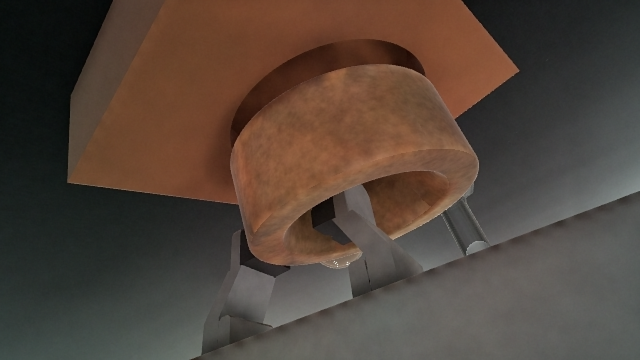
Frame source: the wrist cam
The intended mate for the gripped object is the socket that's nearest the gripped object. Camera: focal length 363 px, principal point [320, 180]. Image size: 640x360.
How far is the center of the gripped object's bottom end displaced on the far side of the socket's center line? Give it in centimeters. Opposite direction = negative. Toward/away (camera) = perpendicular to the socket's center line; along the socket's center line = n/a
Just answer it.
-0.43
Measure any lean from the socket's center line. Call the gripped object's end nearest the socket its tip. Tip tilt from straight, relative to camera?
2° toward the camera.
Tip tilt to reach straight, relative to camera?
2° away from the camera.
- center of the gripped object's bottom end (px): [336, 144]
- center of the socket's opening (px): [331, 125]
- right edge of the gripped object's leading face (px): [436, 102]
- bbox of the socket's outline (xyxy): [230, 39, 426, 182]
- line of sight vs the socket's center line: 54°
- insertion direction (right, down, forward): [-0.30, -0.82, 0.48]
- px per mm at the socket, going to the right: 2.5
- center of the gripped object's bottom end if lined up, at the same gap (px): [341, 148]
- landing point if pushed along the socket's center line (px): [326, 120]
